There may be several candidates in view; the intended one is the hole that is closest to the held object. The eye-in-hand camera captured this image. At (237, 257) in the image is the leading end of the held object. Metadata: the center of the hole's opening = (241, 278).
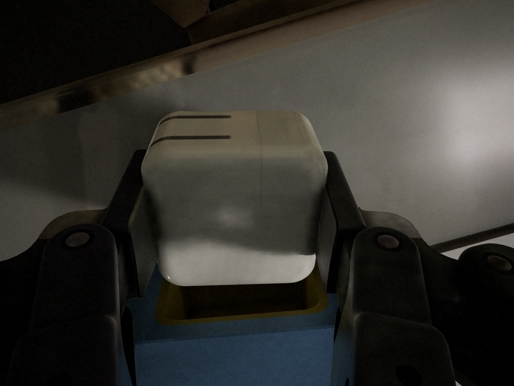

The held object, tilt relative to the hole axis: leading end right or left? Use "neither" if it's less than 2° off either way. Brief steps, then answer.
Leading end at (237, 257)
30 mm back along its center line: (236, 176)
If it were straight, that would be at (228, 172)
The difference has a component of 7.0 px right
At about 3.62 px/mm, that's 7.0 / 3.62 = 1.9 mm
Its tail end leans asin(1.9 / 30) = 4° that way, so its leading end points left
Final answer: left
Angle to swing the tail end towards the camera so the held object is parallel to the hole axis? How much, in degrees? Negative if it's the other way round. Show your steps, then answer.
If it were straight, the held object would be seen about 51° from end-on
It's seen about 47° from end-on
Its tail end leans 51 - 47 = 4° closer to the camera, so its leading end points farther from the camera
Final answer: -4
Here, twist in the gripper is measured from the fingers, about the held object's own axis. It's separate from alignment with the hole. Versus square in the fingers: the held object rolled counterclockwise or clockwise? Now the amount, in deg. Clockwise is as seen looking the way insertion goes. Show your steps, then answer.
Across its leading end, its midline runs from (175, 258) to (298, 255)
Square in the fingers, that would run from (175, 258) to (298, 256)
So it's rolled about 1° counterclockwise
Final answer: 1° counterclockwise
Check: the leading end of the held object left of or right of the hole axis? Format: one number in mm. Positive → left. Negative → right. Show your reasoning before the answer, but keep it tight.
Leading end at (237, 257), hole at (241, 278)
Gap along the axis ≈ 9.1 mm
Pushed straight in, it lands at (239, 278)
Its miss has a component of 1.3 px left
Scale that way ≈ 3.03 px/mm
Offset = 1.3 / 3.03 = 0.4 mm
Final answer: 0.4
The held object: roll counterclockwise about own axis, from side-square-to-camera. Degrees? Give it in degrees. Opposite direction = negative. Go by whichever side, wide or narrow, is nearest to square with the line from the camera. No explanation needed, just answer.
0
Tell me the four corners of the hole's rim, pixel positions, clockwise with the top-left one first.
(176, 255), (304, 244), (321, 308), (161, 321)
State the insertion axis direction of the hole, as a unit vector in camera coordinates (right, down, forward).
[0.06, 0.87, 0.49]
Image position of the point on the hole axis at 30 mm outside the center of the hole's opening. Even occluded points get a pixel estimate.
(233, 200)
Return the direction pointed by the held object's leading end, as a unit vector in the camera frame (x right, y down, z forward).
[-0.01, 0.83, 0.55]
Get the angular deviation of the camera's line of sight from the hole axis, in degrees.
48
